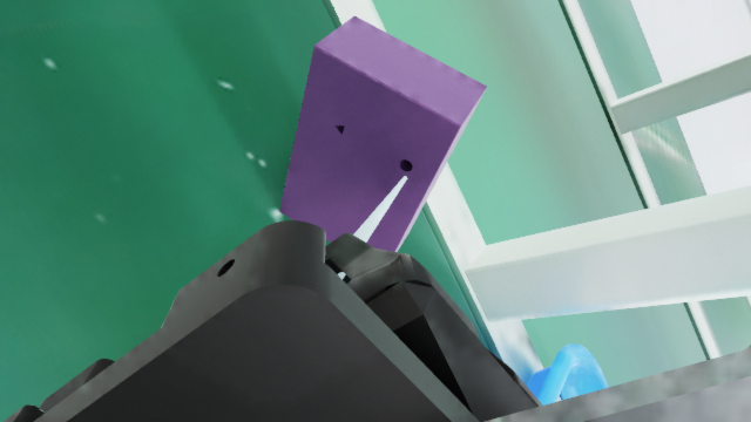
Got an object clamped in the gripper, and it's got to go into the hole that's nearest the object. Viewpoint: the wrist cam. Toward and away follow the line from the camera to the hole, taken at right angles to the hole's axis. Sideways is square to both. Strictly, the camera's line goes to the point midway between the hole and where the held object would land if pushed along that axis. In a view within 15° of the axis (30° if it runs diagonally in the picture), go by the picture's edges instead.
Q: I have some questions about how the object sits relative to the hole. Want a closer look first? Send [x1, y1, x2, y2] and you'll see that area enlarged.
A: [340, 140, 460, 260]
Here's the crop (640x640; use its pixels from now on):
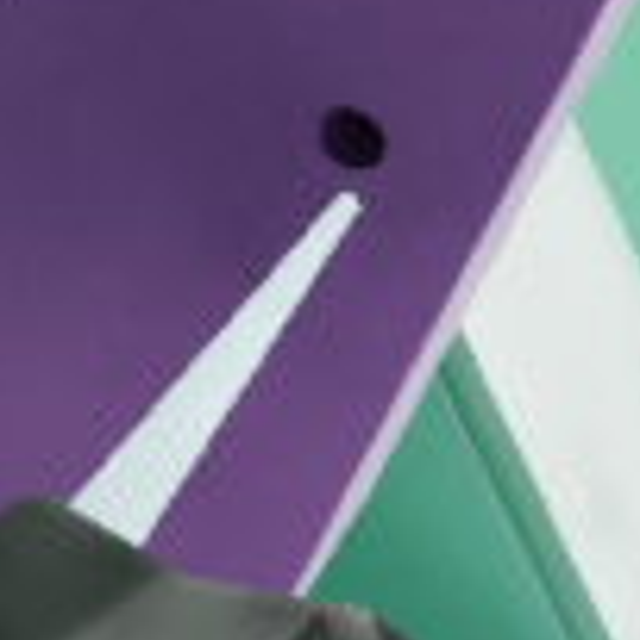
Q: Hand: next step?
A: Swing the object's tail end 16° closer to the camera, pivoting on its leading end. Shift the object 0.24 cm left and 0.46 cm farther from the camera. Then guide it straight in.
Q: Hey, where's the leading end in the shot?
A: (349, 201)
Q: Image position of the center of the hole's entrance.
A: (351, 139)
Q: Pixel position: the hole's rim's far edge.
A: (334, 161)
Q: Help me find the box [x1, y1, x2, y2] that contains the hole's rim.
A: [316, 107, 386, 170]
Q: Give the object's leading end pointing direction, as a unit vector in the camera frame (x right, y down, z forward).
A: [0.54, -0.72, 0.45]
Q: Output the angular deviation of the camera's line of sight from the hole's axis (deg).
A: 41°
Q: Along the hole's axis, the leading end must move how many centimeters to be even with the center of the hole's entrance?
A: 1.03 cm
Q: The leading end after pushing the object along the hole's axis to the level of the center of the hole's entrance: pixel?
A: (409, 117)
